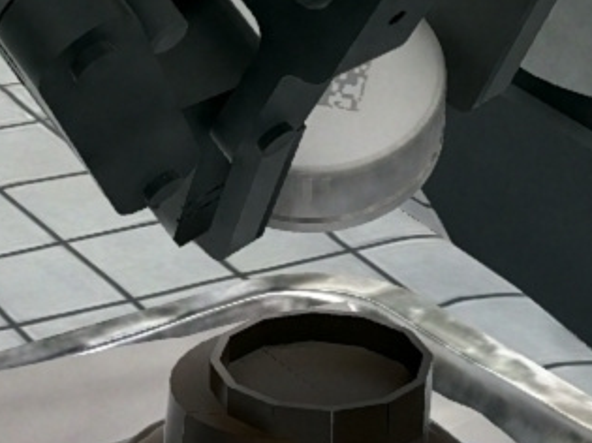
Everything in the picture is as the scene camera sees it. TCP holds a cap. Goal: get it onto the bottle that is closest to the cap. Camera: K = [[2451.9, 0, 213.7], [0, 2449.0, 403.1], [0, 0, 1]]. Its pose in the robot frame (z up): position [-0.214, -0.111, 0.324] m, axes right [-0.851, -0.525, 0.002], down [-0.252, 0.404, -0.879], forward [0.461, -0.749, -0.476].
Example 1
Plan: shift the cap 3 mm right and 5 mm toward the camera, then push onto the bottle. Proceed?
Not yet. Tilt the cap's back end 28.7 degrees away from the camera, pivoting on its leading end. Then make that move, and guide it straight on.
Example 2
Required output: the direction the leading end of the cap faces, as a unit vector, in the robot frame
[0.25, -0.41, -0.88]
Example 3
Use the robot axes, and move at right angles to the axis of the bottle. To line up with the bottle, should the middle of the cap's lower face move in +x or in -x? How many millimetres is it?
-x, 5 mm
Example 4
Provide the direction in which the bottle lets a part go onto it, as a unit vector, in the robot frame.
[0.00, 0.00, -1.00]
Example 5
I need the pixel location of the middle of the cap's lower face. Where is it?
[307, 125]
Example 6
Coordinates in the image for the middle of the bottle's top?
[322, 357]
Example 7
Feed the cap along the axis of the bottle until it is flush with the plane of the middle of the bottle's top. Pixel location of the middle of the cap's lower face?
[303, 342]
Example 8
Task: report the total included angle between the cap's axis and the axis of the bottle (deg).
28.8 degrees
